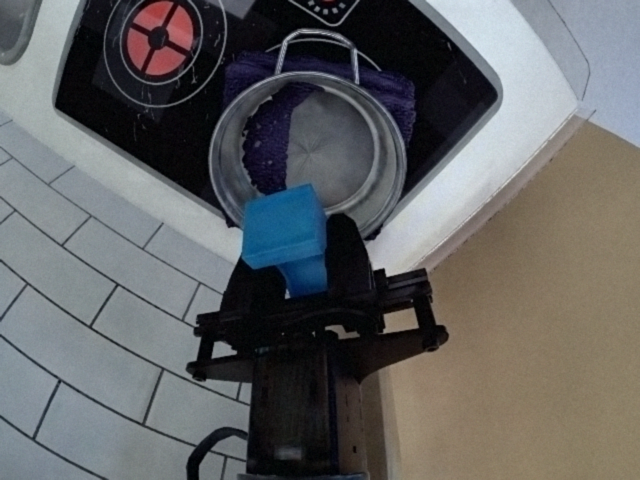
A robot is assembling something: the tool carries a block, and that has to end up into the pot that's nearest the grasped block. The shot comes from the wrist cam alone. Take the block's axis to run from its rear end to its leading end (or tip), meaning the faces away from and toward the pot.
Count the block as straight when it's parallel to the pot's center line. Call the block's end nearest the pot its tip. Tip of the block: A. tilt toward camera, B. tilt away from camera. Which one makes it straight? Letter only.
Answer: B
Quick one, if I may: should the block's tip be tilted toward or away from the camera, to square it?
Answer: Away
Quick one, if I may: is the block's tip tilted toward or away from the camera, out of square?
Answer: Toward
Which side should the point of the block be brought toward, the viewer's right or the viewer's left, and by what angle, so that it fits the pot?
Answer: The viewer's right, 9.9°
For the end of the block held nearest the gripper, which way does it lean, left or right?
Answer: right
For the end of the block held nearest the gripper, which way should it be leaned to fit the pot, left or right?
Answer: left
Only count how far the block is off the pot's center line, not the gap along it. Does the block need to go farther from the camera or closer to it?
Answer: Closer to the camera, by 24.0 mm.
